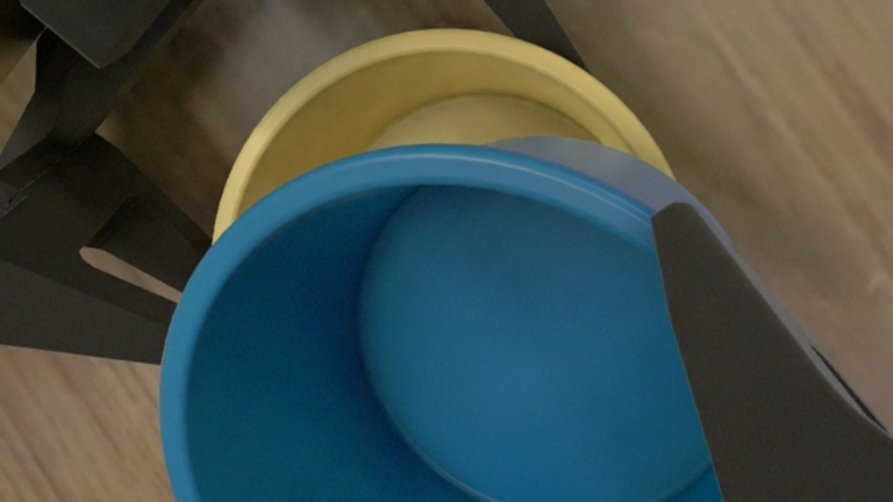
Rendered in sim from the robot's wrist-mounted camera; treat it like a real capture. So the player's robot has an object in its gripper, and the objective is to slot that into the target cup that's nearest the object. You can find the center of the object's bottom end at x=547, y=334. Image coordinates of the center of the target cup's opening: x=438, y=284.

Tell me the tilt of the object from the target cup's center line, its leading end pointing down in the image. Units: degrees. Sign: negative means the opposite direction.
-11.3

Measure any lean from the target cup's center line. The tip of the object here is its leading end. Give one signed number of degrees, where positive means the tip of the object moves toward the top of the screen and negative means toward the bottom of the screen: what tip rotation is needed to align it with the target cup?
-11.3

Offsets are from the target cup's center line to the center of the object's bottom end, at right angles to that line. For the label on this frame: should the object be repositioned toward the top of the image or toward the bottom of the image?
Top

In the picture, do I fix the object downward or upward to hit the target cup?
Fix it upward in the picture.

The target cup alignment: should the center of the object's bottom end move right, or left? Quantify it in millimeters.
Left, 21.0 mm

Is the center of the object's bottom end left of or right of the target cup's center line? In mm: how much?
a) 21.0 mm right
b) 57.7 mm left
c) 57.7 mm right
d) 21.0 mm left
a

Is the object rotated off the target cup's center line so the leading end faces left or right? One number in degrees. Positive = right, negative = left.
6.2

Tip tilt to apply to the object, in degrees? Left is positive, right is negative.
+6.2°

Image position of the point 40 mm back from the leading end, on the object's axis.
x=478, y=458

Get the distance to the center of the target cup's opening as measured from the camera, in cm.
16.2 cm

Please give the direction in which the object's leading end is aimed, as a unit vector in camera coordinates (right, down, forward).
[0.32, -0.30, 0.90]

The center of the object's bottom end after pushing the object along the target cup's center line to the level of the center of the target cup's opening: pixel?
x=554, y=321
